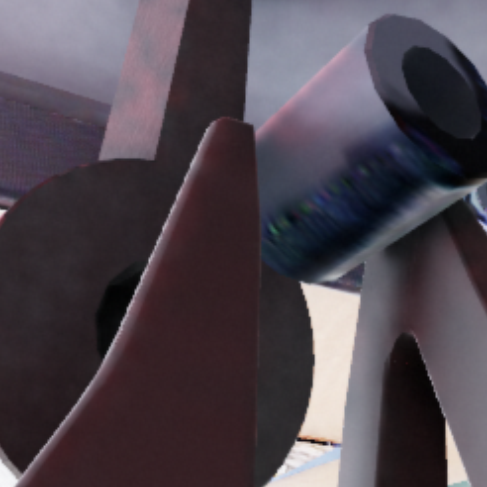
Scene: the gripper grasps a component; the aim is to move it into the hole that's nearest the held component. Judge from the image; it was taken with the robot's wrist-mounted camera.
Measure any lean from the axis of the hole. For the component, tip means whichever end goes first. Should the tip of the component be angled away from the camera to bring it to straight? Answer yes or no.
yes

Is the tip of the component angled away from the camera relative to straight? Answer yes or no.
no

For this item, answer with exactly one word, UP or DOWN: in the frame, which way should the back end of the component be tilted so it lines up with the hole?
DOWN

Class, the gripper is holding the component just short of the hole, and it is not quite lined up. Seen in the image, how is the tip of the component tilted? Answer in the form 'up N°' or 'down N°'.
down 8°
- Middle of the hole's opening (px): [168, 332]
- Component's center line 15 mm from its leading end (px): [388, 133]
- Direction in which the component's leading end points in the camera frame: [-0.64, 0.46, 0.62]
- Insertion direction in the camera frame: [-0.68, 0.32, 0.66]
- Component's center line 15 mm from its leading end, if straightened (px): [394, 156]
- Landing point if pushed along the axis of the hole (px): [143, 291]
